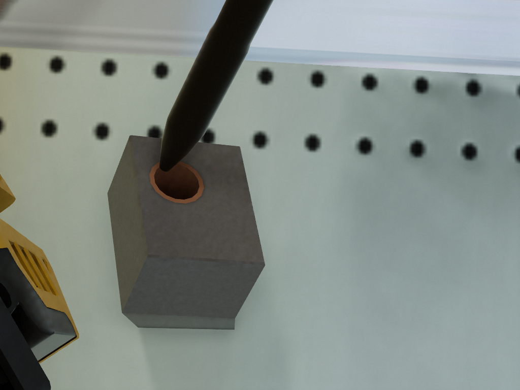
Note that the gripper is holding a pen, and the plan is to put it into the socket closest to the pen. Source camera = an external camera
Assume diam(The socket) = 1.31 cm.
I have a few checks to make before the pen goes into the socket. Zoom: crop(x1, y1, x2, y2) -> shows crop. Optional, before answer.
crop(60, 70, 250, 260)
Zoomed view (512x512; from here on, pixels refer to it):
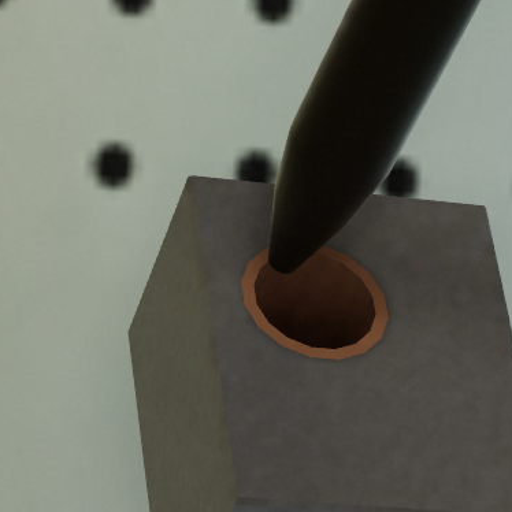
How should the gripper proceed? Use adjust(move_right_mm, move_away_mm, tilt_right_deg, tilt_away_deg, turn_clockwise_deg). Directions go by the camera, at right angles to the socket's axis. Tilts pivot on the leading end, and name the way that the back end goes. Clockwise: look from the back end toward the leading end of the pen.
adjust(4.7, -1.9, -2, -3, 0)
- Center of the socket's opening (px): [315, 299]
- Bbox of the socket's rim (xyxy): [254, 251, 374, 349]
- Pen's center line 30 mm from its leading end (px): [382, 61]
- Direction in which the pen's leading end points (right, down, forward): [-0.38, 0.65, 0.66]
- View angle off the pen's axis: 48°
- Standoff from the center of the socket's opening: 1.2 mm
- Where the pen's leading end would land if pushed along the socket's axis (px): [279, 269]
